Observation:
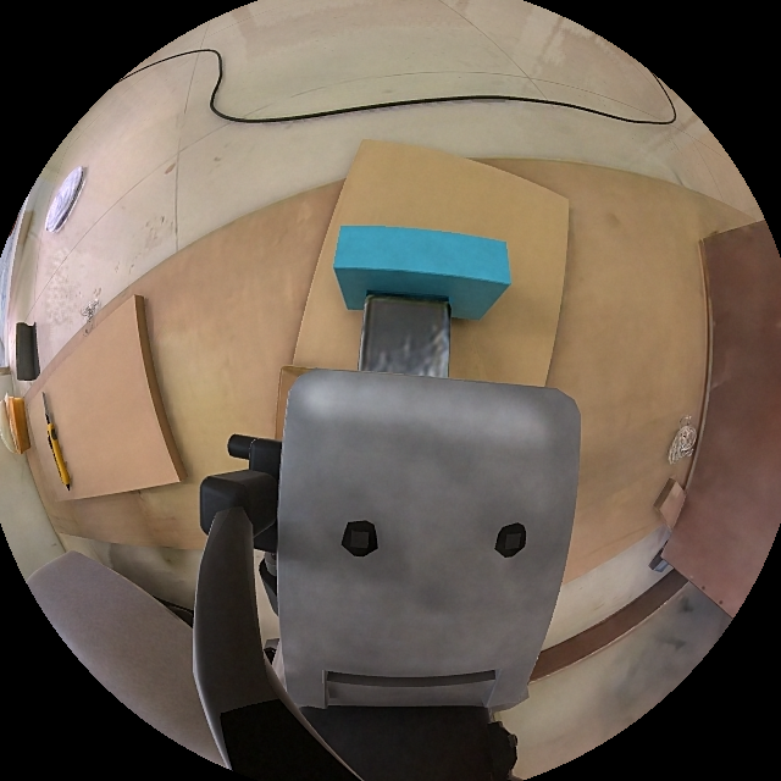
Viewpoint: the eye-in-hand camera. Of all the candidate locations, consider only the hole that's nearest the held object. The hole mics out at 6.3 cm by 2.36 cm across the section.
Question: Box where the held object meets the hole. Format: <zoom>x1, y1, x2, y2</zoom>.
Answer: <zoom>330, 250, 500, 420</zoom>
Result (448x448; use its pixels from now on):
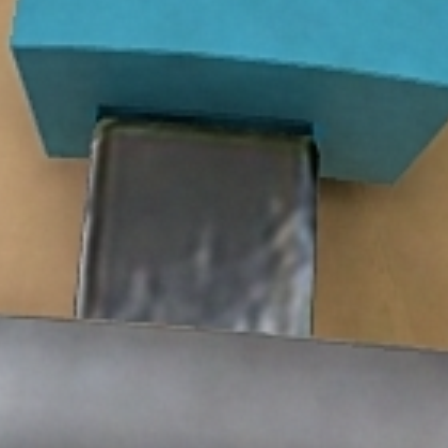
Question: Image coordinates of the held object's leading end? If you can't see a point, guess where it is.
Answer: (206, 136)
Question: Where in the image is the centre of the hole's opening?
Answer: (207, 131)
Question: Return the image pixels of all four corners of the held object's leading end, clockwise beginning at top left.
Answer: (98, 115), (317, 135), (304, 158), (102, 139)
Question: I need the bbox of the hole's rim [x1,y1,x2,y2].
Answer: [88, 104, 330, 158]
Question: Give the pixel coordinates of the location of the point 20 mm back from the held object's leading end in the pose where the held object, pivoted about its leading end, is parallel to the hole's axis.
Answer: (202, 206)
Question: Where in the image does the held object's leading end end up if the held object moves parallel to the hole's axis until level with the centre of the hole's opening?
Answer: (206, 124)
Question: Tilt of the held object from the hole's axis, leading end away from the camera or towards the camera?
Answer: towards
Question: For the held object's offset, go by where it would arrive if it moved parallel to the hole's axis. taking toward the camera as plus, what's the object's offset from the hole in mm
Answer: +3.9 mm
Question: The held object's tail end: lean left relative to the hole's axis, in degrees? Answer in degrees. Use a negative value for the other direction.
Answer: +1
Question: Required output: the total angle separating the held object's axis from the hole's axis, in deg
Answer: 3
